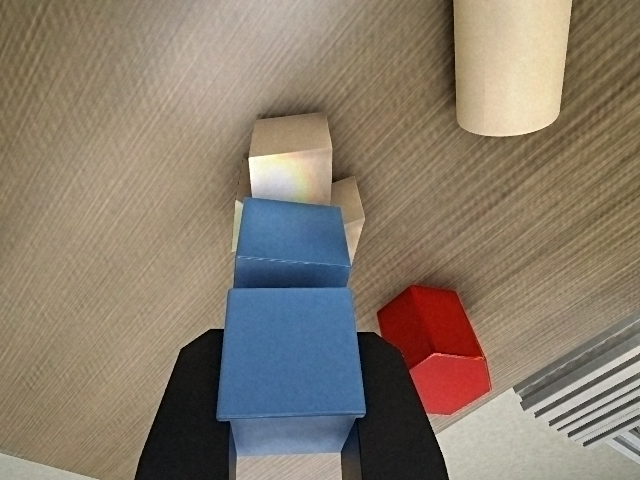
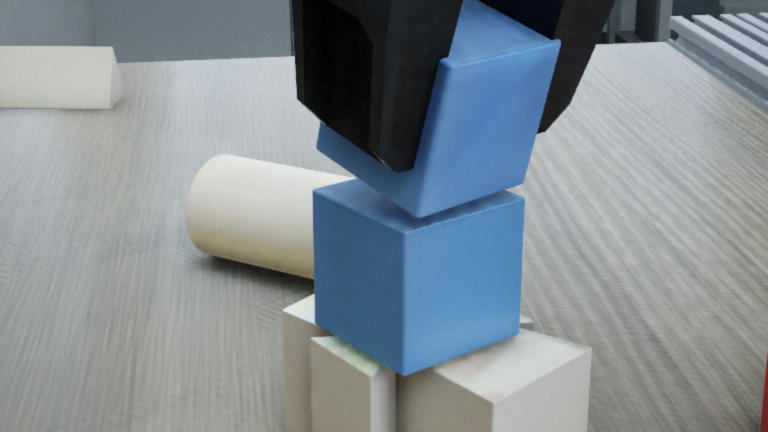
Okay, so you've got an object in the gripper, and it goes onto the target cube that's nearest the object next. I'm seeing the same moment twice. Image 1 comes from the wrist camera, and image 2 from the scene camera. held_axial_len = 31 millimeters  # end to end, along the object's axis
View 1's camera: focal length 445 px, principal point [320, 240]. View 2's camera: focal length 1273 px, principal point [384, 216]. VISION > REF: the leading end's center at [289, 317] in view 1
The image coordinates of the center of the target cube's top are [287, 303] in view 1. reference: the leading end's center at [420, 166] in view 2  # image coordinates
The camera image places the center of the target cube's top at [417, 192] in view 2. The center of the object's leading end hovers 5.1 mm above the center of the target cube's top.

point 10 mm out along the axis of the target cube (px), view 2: [417, 143]
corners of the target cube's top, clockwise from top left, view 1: [234, 255], [352, 266], [332, 343], [229, 336]
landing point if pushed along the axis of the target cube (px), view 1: [289, 303]

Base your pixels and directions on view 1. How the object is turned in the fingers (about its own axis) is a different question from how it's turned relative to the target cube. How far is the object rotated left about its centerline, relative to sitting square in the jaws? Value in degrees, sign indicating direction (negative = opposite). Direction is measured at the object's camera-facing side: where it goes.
1
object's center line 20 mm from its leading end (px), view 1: [290, 390]

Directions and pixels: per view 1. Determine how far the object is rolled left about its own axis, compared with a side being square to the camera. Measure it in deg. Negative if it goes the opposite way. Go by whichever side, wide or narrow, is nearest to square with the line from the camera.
-1
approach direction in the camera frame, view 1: [-0.05, -0.59, 0.81]
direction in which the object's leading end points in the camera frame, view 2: [-0.18, 0.85, 0.50]

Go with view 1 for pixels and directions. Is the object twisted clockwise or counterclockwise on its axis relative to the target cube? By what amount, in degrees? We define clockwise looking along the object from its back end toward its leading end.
6° counterclockwise

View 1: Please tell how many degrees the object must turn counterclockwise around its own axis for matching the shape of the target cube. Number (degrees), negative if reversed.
-6

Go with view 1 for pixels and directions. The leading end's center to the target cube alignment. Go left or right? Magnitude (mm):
0.5 mm left

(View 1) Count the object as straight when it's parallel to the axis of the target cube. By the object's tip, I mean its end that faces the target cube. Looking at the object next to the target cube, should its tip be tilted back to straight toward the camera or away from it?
Its tip should be tilted back away from the camera.
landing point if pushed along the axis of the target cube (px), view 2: [420, 191]
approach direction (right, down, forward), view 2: [0.01, 0.94, 0.35]
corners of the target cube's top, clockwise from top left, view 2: [309, 189], [428, 158], [527, 195], [404, 231]
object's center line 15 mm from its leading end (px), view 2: [435, 98]
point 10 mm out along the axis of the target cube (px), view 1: [287, 330]

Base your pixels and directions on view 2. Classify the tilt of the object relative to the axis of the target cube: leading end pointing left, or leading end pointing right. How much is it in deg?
11° left

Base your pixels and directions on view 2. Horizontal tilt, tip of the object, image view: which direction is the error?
Left
